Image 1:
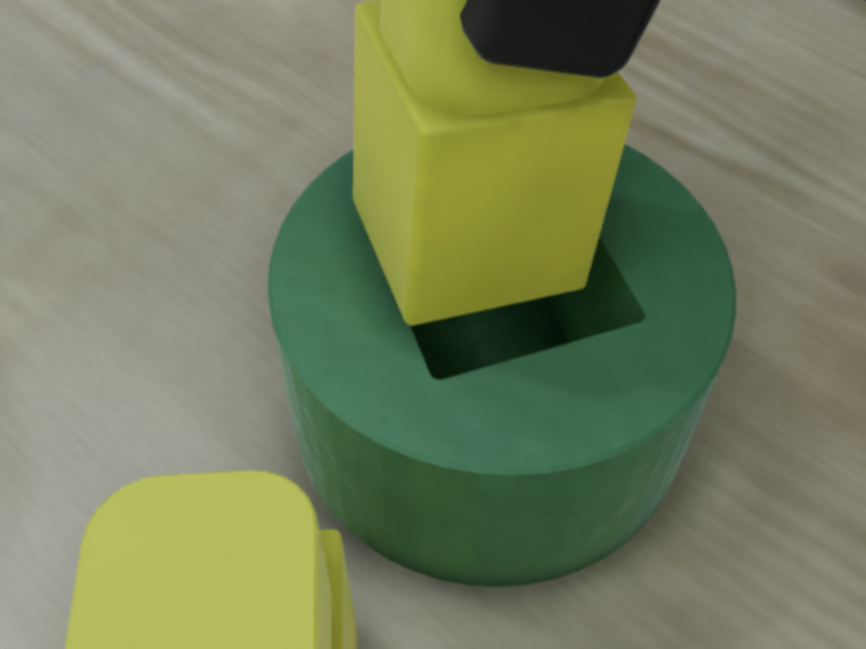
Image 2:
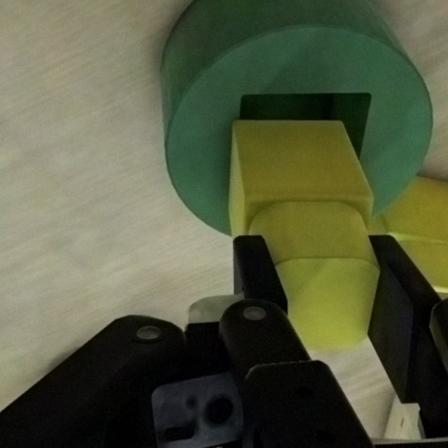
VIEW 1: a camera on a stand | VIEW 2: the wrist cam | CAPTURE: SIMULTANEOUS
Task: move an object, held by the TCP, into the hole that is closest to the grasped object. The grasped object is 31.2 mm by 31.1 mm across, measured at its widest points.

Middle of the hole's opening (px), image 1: (501, 265)
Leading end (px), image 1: (465, 241)
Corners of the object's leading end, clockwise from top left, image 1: (350, 196), (516, 167), (588, 288), (406, 328)
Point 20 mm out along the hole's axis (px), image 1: (508, 181)
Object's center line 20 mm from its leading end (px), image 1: (478, 148)
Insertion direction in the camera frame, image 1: [0.00, 0.60, 0.80]
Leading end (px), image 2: (283, 166)
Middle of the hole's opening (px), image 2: (300, 147)
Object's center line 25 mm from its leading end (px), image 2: (296, 217)
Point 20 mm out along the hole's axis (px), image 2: (313, 191)
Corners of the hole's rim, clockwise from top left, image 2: (241, 94), (372, 92), (352, 195), (233, 198)
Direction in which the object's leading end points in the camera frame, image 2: [-0.05, -0.53, 0.84]
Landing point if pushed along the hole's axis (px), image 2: (282, 161)
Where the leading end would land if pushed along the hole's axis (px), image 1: (465, 252)
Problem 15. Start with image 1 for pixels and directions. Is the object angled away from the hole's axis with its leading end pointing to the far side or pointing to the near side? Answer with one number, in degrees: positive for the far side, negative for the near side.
-4
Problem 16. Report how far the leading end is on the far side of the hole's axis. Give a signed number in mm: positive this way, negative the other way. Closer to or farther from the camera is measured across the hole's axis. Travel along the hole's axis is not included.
+2.6
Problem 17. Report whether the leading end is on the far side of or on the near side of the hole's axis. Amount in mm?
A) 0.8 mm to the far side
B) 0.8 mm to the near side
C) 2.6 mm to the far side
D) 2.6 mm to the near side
C
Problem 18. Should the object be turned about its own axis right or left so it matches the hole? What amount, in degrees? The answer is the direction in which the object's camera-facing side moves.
0°
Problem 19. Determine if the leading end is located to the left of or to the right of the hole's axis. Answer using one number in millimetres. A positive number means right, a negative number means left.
-6.2
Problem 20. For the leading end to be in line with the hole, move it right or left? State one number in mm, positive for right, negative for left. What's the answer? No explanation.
+6.2
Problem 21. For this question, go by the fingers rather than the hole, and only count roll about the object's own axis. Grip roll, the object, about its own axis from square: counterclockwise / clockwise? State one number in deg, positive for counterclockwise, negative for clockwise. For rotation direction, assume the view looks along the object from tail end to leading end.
0
